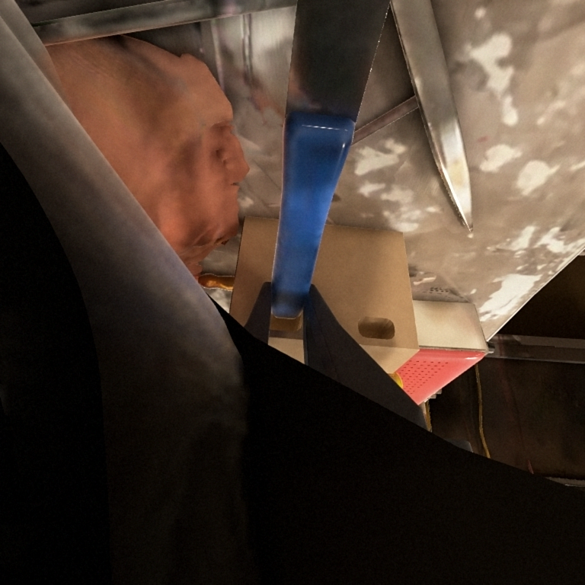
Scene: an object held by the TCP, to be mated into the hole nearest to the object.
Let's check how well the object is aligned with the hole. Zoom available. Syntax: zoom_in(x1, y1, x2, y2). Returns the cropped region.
zoom_in(220, 240, 350, 370)
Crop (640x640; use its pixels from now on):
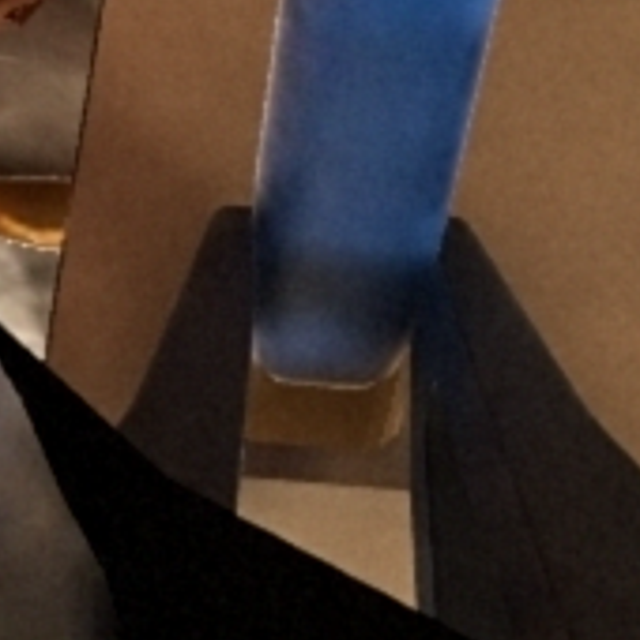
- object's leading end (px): [320, 363]
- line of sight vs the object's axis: 27°
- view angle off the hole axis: 25°
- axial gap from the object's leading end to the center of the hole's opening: 2.8 mm
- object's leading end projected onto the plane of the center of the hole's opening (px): [318, 376]
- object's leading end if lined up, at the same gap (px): [313, 379]

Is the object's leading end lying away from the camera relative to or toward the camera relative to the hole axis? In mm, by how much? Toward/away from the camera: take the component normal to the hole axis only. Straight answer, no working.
away, 1.9 mm

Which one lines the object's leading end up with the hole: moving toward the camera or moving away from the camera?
toward

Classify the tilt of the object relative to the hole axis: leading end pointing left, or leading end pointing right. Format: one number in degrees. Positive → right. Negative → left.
-1

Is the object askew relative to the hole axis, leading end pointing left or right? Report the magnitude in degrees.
left, 1°
